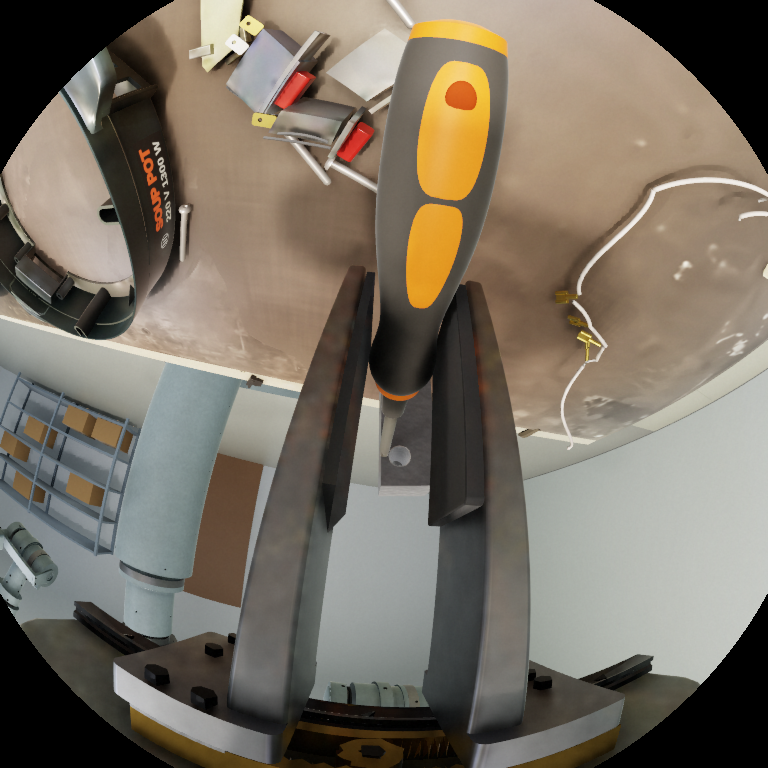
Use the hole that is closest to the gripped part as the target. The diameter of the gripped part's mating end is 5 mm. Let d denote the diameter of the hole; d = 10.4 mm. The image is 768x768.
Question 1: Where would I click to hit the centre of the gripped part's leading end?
(383, 455)

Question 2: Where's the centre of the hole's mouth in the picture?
(399, 456)

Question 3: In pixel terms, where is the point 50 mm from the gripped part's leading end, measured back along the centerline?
(393, 403)

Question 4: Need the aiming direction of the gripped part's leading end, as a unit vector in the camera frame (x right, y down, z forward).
[-0.08, 0.57, 0.82]

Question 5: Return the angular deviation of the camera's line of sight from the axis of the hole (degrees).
16°

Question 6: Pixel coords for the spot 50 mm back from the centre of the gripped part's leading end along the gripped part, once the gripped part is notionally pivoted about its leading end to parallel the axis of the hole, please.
(389, 418)

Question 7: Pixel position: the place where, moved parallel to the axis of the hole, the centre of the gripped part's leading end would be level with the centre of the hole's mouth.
(383, 455)

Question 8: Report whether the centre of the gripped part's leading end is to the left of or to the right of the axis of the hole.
Left

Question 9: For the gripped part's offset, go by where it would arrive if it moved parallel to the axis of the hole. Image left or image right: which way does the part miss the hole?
Image left

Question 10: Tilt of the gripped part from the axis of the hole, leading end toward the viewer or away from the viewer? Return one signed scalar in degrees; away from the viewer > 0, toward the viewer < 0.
-7

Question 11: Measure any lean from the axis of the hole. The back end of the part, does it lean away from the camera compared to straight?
Yes
